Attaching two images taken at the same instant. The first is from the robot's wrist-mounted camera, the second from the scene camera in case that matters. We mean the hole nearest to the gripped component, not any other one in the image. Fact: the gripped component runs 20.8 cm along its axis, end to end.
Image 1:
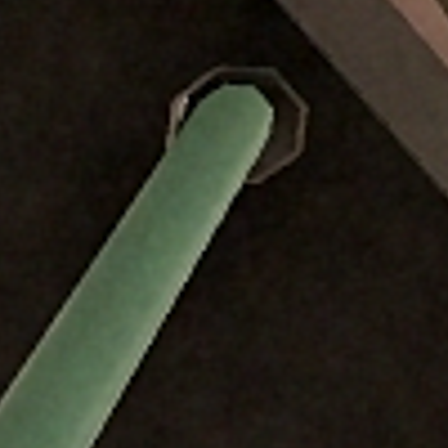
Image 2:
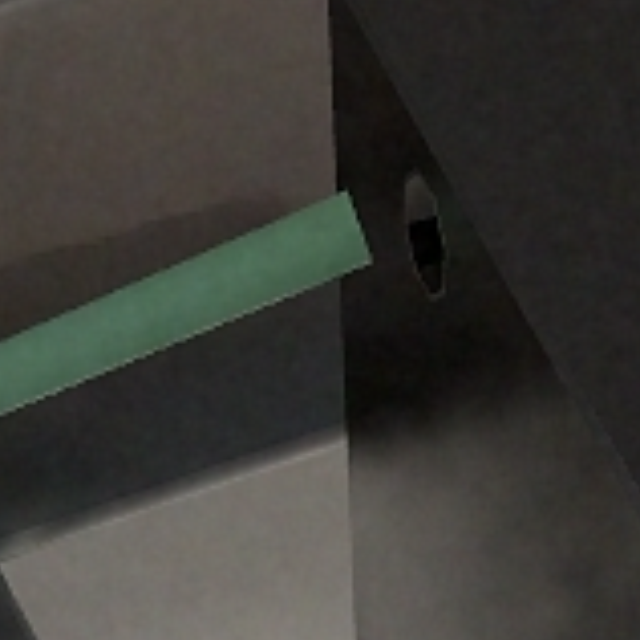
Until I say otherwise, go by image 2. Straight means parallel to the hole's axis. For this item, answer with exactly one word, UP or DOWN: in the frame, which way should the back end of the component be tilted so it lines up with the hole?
UP
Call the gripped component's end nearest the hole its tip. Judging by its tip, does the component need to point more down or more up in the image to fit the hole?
down
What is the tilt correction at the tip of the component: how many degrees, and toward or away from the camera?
9° away from the camera
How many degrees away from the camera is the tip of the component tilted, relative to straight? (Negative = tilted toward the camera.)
-9°
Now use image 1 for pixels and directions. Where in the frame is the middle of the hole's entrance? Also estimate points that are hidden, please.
(236, 127)
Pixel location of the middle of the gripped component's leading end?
(234, 118)
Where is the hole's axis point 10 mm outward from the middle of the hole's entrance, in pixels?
(226, 174)
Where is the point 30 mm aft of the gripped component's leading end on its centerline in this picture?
(101, 337)
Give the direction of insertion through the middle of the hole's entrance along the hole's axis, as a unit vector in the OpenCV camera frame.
[0.23, -0.26, 0.94]
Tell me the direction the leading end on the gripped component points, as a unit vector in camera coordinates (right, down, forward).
[0.39, -0.36, 0.85]
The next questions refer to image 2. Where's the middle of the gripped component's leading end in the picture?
(362, 226)
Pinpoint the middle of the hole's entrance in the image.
(424, 237)
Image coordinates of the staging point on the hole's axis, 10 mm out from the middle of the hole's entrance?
(268, 279)
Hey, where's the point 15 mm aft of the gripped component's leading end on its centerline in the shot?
(141, 318)
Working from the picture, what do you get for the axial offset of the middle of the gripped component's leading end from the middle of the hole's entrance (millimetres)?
4 mm
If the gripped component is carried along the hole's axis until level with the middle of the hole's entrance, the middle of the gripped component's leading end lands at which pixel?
(418, 211)
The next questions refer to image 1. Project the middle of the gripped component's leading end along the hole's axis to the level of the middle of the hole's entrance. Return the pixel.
(237, 102)
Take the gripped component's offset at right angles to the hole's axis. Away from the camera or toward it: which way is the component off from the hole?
toward
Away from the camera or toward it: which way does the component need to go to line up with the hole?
away
